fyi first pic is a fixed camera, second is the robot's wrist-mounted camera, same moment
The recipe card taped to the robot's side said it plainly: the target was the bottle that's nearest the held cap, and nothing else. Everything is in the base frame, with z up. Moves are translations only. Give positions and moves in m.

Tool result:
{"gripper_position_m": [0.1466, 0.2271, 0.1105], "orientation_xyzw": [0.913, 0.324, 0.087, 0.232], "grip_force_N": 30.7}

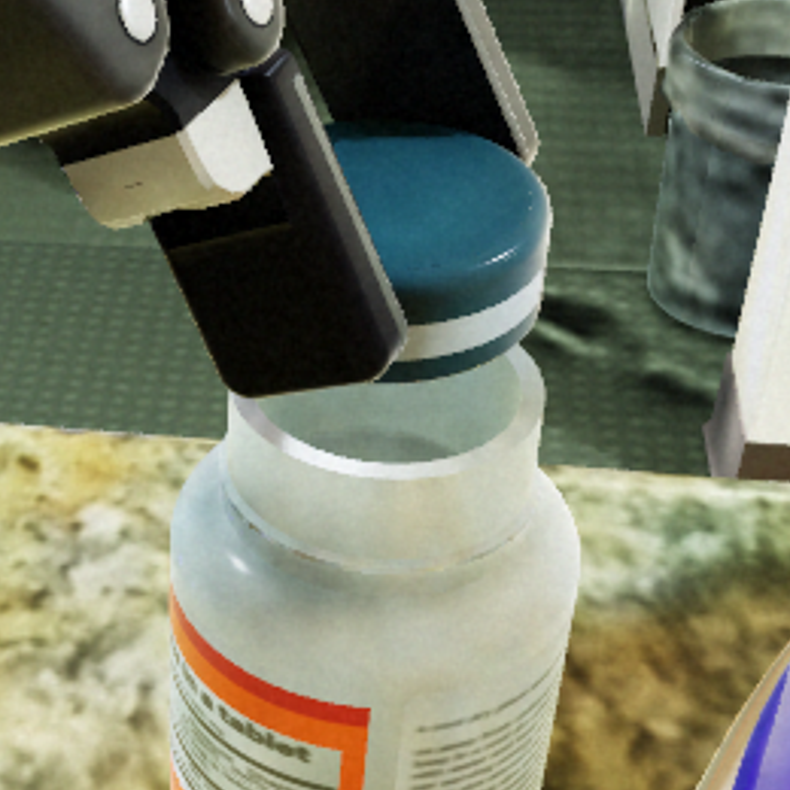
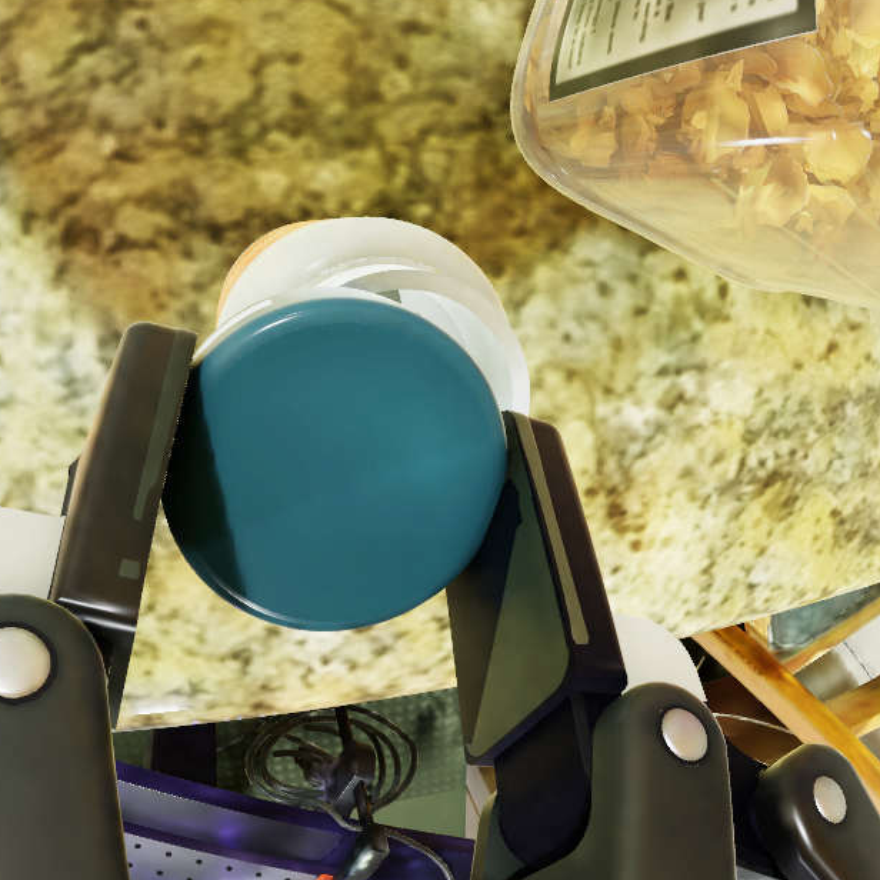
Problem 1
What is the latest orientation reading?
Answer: [0.913, 0.324, 0.087, 0.232]
